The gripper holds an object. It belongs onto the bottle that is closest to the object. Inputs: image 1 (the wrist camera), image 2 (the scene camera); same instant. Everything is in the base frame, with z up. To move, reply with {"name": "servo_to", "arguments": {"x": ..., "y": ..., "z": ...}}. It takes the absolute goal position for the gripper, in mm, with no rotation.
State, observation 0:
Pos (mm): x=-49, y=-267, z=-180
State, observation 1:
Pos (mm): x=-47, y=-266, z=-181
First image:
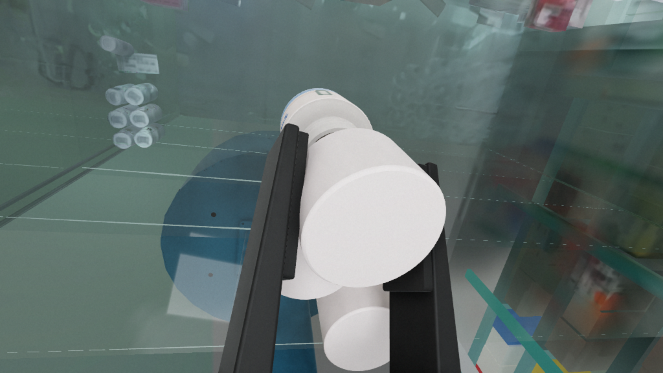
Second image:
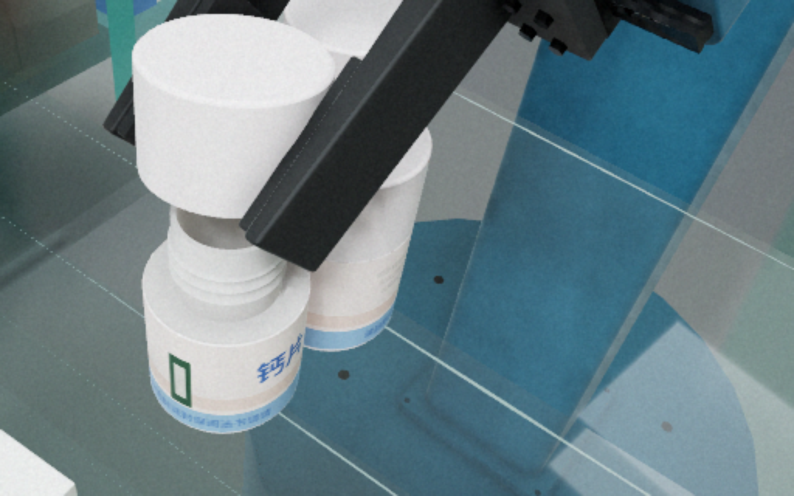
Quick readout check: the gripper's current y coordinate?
-266 mm
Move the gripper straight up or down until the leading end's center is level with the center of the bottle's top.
{"name": "servo_to", "arguments": {"x": -47, "y": -266, "z": -191}}
